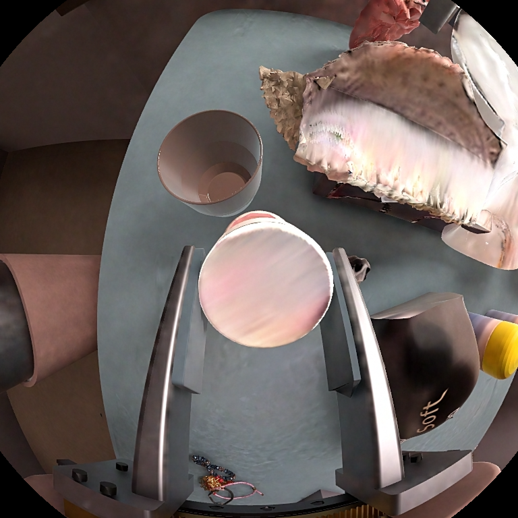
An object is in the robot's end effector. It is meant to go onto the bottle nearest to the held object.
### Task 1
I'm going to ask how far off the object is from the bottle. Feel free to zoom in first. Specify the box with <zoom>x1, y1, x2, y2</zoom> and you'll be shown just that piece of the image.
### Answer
<zoom>140, 180, 340, 380</zoom>
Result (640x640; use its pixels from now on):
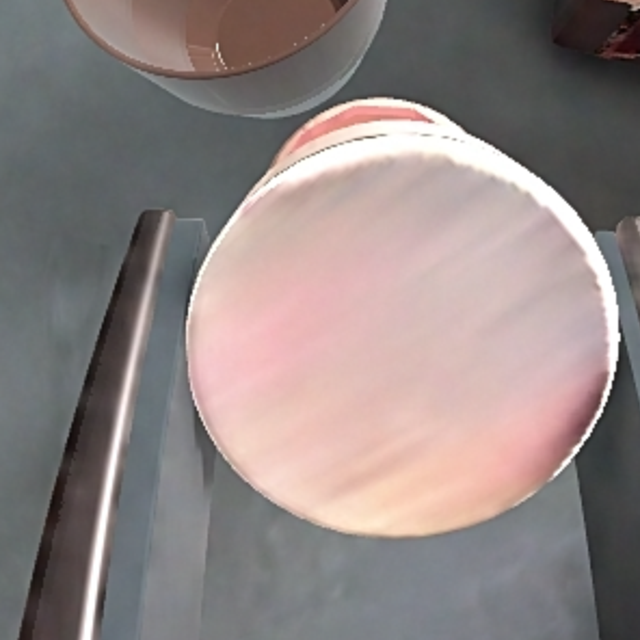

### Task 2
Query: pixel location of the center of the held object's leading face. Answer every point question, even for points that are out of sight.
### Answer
(395, 297)

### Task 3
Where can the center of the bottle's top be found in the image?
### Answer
(379, 213)

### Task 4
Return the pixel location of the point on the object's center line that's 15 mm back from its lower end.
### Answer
(404, 350)

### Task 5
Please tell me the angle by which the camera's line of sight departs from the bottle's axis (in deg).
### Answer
3°

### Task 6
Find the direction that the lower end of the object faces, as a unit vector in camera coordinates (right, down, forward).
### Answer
[-0.04, -0.27, 0.96]

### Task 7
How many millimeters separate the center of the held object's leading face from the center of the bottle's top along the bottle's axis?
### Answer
Hard to tell when looking along the axis: about 21 to 34 mm. A side view would settle it.

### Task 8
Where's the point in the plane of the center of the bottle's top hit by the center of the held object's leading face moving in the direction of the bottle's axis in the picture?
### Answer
(393, 284)

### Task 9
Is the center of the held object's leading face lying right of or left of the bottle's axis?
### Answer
Right

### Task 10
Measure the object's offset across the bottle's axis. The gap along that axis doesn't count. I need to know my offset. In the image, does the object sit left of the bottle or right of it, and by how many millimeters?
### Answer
Right of it, 2.2 mm

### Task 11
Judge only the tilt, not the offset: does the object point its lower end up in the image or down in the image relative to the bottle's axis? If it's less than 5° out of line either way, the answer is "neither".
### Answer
Up

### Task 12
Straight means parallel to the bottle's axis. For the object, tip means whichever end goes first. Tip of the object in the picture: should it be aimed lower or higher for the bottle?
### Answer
lower

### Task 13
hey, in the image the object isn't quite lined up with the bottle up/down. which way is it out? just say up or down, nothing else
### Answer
down
